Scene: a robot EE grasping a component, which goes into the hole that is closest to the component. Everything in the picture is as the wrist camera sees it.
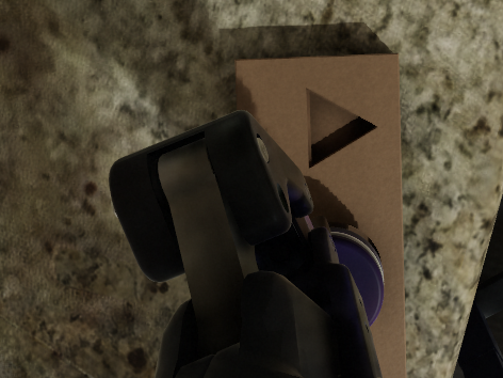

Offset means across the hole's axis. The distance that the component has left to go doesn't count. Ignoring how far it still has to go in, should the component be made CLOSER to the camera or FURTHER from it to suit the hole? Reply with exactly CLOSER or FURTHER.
FURTHER

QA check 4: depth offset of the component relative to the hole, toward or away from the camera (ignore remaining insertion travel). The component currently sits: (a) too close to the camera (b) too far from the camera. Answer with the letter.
a

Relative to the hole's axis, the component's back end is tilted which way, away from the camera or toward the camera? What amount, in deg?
Toward, 0.9°
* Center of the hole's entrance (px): (335, 268)
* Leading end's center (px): (333, 275)
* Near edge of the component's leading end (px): (345, 228)
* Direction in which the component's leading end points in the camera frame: [0.10, -0.03, 0.99]
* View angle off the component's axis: 23.0°
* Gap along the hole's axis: 1.42 cm
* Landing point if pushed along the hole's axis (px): (337, 262)
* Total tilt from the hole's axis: 0.9°
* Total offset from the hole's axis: 0.29 cm
